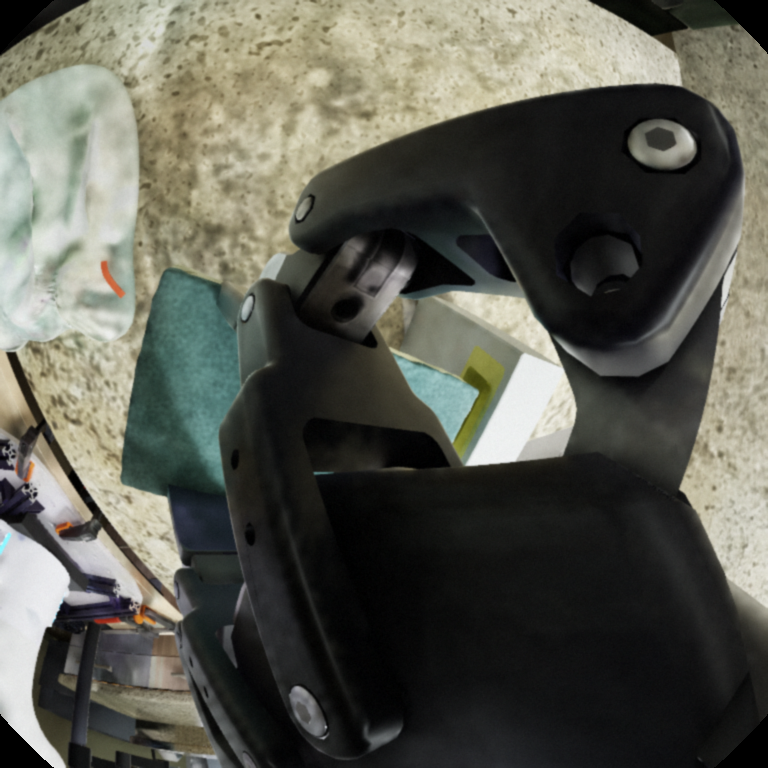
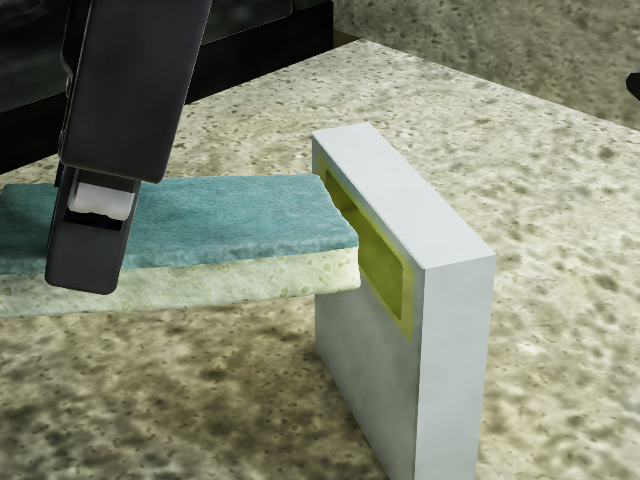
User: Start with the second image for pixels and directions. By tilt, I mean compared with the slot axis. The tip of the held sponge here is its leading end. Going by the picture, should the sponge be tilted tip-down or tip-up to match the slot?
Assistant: tip-up

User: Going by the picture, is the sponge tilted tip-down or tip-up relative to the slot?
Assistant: tip-down

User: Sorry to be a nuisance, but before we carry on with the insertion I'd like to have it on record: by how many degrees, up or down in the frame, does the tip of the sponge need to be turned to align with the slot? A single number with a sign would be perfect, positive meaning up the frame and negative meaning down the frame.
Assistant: +7°

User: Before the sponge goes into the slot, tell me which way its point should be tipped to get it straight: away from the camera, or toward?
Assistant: Away

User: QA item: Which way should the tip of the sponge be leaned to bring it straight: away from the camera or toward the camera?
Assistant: The tip should be leaned 4° away from the camera.

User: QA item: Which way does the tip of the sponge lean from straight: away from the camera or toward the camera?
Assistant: The tip leans 4° toward the camera.

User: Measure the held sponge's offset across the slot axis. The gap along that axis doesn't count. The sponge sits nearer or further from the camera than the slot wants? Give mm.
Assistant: Nearer, 5.2 mm.

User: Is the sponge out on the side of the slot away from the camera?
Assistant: No

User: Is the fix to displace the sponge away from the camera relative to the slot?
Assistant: Yes

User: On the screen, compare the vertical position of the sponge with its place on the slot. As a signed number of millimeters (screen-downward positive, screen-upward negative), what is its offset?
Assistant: -5.5 mm
